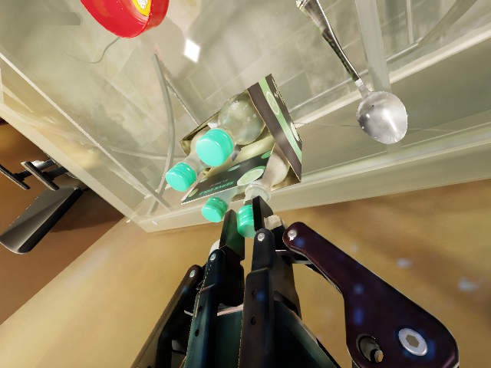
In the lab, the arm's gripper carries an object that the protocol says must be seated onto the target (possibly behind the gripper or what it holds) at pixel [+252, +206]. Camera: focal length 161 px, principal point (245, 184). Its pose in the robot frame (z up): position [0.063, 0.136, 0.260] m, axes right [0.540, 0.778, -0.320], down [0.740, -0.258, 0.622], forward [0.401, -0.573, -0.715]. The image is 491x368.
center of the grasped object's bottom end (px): (250, 213)
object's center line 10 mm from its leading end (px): (251, 223)
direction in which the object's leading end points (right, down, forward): [-0.07, -0.64, 0.76]
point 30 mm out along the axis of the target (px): (241, 234)
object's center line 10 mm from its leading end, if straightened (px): (247, 222)
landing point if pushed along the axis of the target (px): (252, 208)
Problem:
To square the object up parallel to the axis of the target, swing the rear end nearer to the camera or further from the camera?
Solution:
further
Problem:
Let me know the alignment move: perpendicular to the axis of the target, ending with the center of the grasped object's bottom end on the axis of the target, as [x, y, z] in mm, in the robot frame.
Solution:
[-2.1, 1.5, 0.0]
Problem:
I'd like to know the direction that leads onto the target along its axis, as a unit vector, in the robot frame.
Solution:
[0.00, 0.00, -1.00]
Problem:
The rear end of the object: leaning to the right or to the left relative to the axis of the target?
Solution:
right
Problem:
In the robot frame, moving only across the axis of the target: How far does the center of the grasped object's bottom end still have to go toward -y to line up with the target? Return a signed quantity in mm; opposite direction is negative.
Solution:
-1.5
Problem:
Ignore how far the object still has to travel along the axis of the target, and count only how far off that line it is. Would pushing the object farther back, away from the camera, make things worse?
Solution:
Yes
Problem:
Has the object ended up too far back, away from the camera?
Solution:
Yes
